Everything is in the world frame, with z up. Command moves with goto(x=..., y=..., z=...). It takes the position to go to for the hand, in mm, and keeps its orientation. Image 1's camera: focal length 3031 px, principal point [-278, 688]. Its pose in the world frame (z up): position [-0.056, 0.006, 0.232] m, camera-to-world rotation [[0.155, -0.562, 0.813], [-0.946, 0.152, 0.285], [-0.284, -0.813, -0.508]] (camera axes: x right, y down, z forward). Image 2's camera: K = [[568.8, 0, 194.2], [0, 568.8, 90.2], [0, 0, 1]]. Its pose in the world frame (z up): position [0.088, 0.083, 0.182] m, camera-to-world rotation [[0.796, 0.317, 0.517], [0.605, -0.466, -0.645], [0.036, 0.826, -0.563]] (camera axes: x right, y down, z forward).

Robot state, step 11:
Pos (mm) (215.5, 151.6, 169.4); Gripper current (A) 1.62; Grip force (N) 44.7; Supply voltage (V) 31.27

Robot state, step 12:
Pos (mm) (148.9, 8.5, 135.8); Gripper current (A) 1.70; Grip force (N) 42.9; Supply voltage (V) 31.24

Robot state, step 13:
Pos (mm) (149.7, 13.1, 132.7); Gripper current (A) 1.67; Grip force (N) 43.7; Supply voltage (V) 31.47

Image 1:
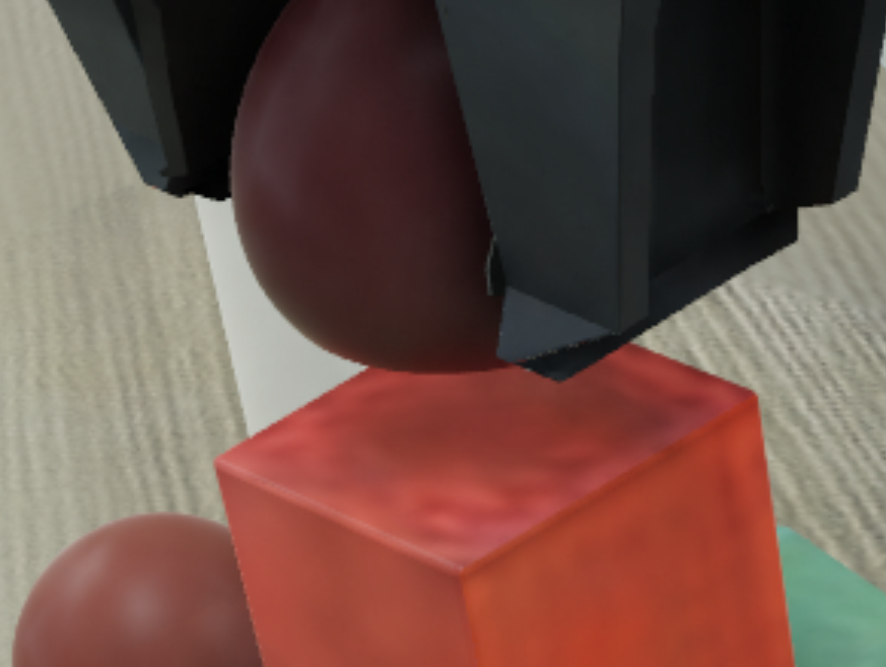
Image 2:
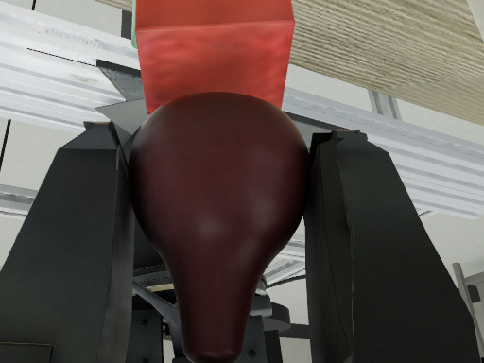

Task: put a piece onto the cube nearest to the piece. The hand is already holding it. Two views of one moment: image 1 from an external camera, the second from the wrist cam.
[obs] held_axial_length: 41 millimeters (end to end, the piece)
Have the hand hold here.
goto(x=149.7, y=13.1, z=132.7)

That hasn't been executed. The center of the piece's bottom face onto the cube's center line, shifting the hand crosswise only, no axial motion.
goto(x=148.1, y=14.7, z=132.7)

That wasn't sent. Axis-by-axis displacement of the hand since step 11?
(-65.8, -138.5, -36.7)
